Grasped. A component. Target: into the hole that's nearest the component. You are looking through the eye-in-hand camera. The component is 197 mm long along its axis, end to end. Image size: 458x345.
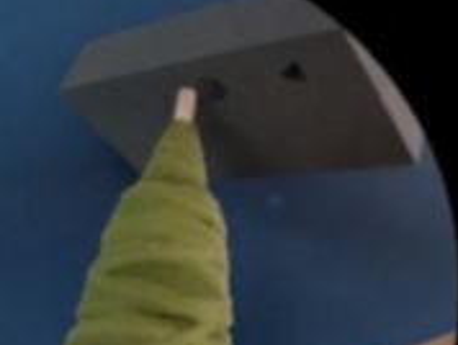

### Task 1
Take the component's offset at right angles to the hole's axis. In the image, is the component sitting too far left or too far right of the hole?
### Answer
Left
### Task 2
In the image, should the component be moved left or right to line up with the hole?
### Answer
Right
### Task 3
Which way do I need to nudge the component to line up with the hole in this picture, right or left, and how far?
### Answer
Right, 4.6 mm
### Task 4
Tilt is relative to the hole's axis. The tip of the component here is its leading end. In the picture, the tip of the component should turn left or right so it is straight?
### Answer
right
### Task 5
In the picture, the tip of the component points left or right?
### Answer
left
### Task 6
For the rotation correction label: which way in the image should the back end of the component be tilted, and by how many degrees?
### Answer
Left, 13°
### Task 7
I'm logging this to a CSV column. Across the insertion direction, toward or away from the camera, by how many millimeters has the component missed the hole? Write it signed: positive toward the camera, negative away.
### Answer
-3.5
